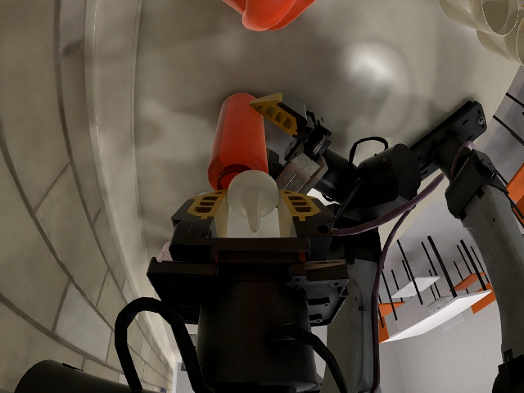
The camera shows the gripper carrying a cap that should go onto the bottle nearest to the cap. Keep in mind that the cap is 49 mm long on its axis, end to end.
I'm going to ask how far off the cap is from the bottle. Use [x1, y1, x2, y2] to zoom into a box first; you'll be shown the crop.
[180, 140, 320, 280]
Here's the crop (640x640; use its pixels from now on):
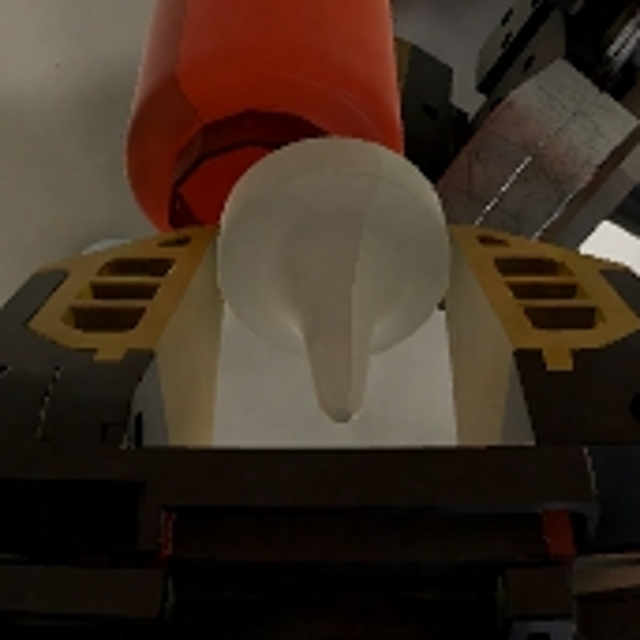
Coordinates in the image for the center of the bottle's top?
[261, 214]
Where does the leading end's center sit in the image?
[332, 234]
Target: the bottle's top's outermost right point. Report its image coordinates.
[356, 216]
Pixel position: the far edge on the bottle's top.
[262, 281]
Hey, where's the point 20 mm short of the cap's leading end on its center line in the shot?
[335, 298]
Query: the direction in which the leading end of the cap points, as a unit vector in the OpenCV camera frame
[-0.06, -0.55, 0.84]
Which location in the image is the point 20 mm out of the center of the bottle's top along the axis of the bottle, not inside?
[257, 293]
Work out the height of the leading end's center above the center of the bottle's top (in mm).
5
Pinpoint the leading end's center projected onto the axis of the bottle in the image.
[260, 234]
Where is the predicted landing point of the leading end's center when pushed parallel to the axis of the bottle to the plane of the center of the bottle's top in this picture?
[332, 214]
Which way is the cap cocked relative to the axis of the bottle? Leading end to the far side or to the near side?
Far side
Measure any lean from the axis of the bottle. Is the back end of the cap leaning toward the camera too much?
Yes
